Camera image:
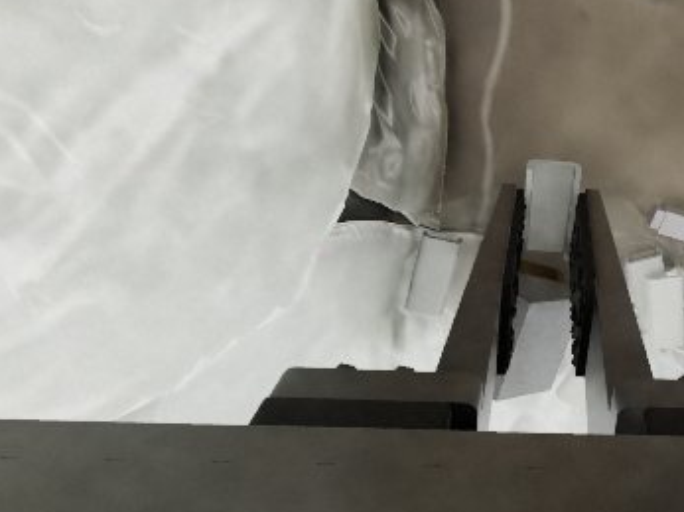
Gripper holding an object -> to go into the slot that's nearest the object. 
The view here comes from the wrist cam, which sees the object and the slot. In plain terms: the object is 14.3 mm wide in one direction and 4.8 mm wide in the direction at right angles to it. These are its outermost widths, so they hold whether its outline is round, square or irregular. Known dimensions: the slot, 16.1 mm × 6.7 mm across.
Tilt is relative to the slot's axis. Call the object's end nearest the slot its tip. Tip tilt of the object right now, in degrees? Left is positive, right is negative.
-9.5°

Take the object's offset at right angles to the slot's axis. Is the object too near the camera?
No

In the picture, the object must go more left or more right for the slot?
More left

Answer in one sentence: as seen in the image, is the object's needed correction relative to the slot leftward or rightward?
Its needed correction is leftward.

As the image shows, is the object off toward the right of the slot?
Yes

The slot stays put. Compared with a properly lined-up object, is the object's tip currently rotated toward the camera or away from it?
The tip is rotated 17.0° away from the camera.

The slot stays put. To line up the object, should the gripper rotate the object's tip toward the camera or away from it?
Rotate the tip 17.0° toward the camera.
